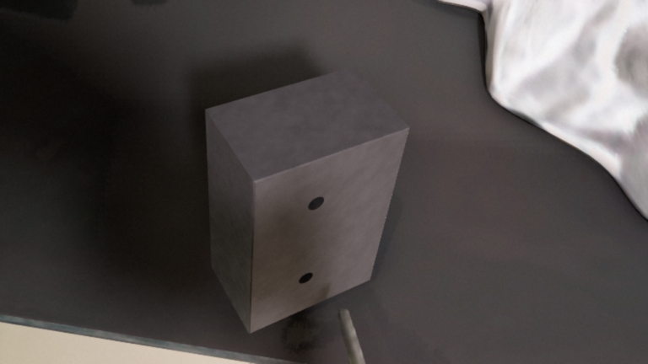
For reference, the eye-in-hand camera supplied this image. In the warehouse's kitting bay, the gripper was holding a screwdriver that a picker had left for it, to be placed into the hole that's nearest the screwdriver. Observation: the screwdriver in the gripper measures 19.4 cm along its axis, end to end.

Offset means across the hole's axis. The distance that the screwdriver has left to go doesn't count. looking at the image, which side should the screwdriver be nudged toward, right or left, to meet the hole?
left
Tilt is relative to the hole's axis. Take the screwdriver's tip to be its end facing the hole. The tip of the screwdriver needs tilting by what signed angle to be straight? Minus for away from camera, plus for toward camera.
+24.0°
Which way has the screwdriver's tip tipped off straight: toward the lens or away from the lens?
Away from the lens, by 24.0°.
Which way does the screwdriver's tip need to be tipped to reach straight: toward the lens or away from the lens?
Toward the lens, by 24.0°.
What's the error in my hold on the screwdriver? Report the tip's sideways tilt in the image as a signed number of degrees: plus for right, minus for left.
11.8°
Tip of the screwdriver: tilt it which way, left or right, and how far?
11.8° to the left
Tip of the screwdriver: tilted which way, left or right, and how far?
11.8° to the right
